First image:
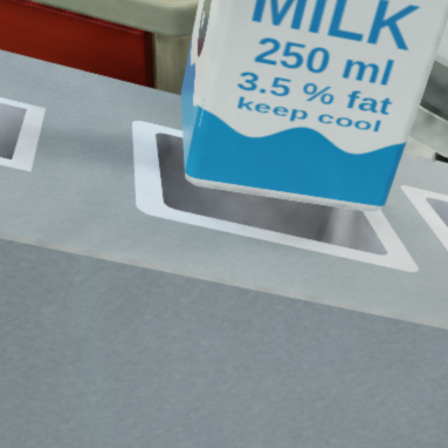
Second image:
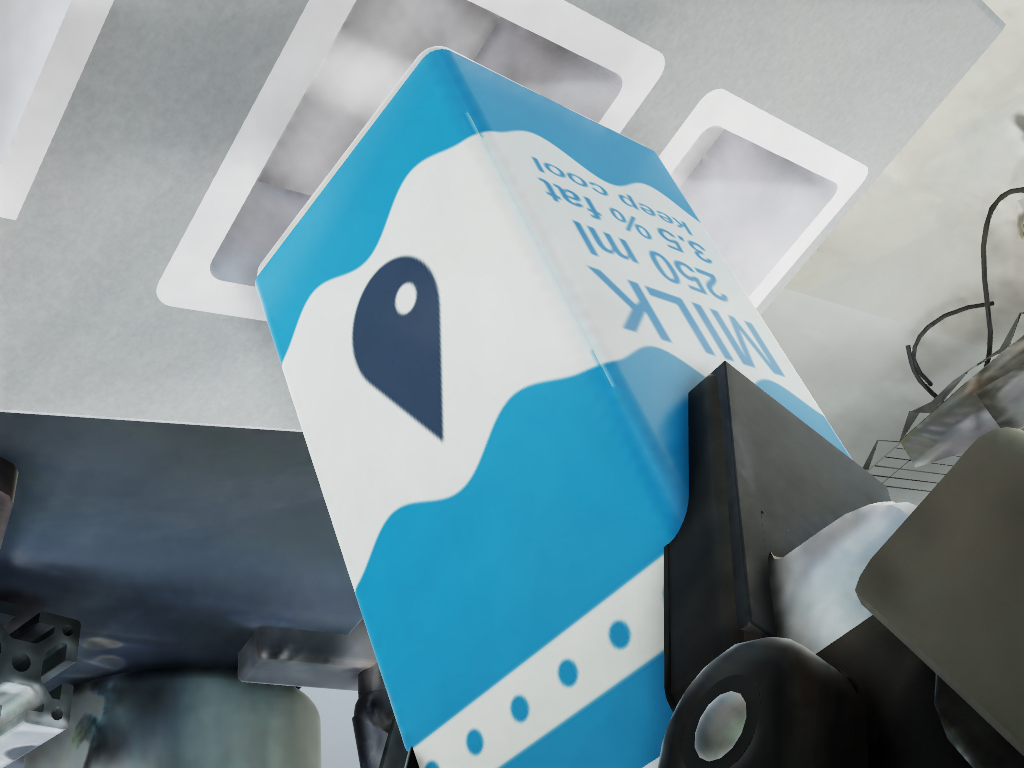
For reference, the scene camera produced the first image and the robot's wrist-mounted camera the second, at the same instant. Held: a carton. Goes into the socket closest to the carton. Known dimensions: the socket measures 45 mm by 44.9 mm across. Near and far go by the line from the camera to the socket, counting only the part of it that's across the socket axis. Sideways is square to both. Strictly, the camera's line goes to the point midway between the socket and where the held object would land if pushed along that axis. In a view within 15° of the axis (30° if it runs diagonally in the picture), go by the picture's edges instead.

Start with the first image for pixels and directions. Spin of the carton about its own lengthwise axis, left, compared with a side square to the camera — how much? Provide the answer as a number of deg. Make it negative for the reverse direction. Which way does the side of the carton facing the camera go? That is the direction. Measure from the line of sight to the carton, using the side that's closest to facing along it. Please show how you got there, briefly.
Across its leading end, its midline runs from (181,141) to (363,171)
Square to the camera, that would run from (183,132) to (365,180)
So it's rolled about 13° right
Final answer: -13

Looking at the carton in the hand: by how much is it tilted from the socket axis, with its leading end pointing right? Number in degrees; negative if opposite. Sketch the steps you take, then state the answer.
Leading end at (274,156)
30 mm back along its center line: (311,16)
If it were straight, that would be at (319,13)
The difference has a component of 6.9 px left
At about 5.23 px/mm, that's 6.9 / 5.23 = 1.3 mm
Its back end leans asin(1.3 / 30) = 2° that way, so its leading end points right
Final answer: 2

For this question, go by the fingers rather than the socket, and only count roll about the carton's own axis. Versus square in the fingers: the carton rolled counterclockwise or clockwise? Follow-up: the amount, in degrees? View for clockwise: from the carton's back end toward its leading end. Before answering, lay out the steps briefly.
Across its leading end, its midline runs from (181,141) to (363,171)
Square in the fingers, that would run from (181,140) to (363,171)
So it's rolled about 0°
Final answer: 0°

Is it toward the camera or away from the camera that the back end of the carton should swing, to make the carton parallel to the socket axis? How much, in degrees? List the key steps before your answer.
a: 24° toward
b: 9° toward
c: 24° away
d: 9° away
If it were straight, the carton would be seen about 74° from end-on
It's seen about 65° from end-on
Its back end leans 74 - 65 = 9° toward the camera, so its leading end points away from the camera
Final answer: d

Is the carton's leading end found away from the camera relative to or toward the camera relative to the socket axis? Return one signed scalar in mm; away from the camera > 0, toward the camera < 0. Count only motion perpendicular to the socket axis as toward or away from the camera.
0.1

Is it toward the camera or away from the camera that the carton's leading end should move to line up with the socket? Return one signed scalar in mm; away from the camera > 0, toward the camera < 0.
-0.1
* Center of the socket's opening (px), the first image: (264,189)
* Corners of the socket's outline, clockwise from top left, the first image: (154,130), (341,175), (391,257), (164,207)
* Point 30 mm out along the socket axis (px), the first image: (308,50)
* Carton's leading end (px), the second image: (453,205)
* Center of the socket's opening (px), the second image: (426,173)
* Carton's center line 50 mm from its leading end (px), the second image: (612,536)
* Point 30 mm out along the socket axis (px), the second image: (544,320)
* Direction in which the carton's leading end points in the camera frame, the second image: [-0.36, -0.77, 0.53]
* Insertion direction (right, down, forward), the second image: [-0.50, -0.68, 0.54]
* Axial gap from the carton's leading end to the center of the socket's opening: 7.4 mm
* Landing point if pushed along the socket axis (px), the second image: (427,172)
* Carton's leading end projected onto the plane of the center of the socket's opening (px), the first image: (264,189)
